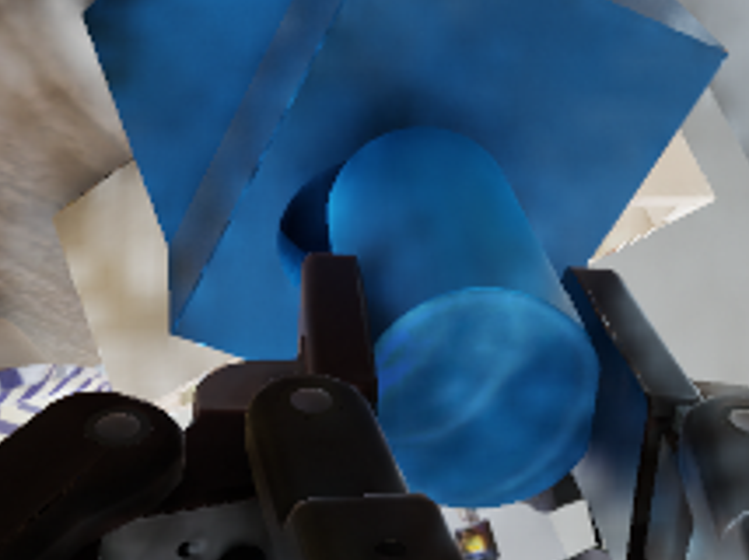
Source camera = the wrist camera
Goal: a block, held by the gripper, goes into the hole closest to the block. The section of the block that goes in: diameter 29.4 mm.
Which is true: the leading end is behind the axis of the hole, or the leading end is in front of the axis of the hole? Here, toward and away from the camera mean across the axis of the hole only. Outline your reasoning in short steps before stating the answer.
Leading end at [419, 212], hole at [369, 238]
Gap along the axis ≈ 5.4 mm
Pushed straight in, it lands at [413, 195]
Its miss has a component of 28.4 px toward the viewer
Scale that way ≈ 5.11 px/mm
Offset = 28.4 / 5.11 = 5.6 mm
Answer: In front
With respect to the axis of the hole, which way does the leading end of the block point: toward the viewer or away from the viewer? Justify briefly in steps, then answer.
If it were straight, the block would be seen about 32° from end-on
It's seen about 23° from end-on
Its rear end leans 32 - 23 = 9° toward the viewer, so its leading end points away from the viewer
Answer: Away
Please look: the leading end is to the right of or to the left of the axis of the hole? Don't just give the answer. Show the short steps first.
Leading end at [419, 212], hole at [369, 238]
Gap along the axis ≈ 5.4 mm
Pushed straight in, it lands at [413, 195]
Its miss has a component of 54.6 px to the right
Scale that way ≈ 6.05 px/mm
Offset = 54.6 / 6.05 = 9.0 mm
Answer: Right
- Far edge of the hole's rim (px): [392, 310]
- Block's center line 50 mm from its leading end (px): [466, 362]
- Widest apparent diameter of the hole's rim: 185 px
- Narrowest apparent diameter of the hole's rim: 155 px
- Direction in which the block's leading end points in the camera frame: [0.01, -0.32, 0.95]
